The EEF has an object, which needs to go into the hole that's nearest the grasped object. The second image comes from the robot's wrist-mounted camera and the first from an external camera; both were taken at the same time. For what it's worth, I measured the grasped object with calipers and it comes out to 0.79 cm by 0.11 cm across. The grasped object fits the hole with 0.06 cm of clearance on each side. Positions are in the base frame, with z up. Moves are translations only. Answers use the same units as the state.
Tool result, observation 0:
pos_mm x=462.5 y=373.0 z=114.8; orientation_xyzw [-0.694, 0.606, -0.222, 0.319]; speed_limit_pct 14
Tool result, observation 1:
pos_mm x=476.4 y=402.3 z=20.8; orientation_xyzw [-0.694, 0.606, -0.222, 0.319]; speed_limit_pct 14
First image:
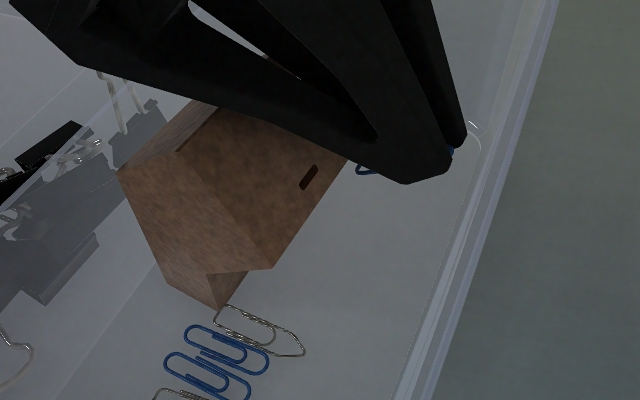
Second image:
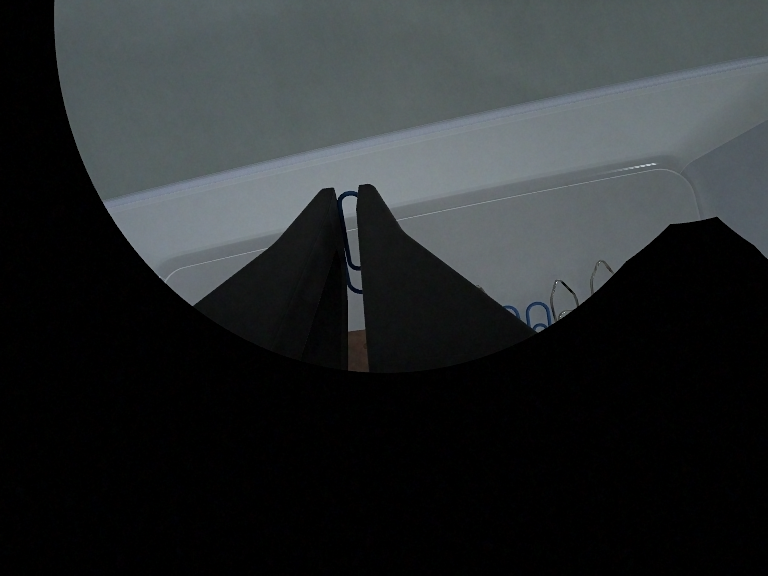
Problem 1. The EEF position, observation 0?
x=462.5 y=373.0 z=114.8

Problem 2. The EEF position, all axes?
x=476.4 y=402.3 z=20.8
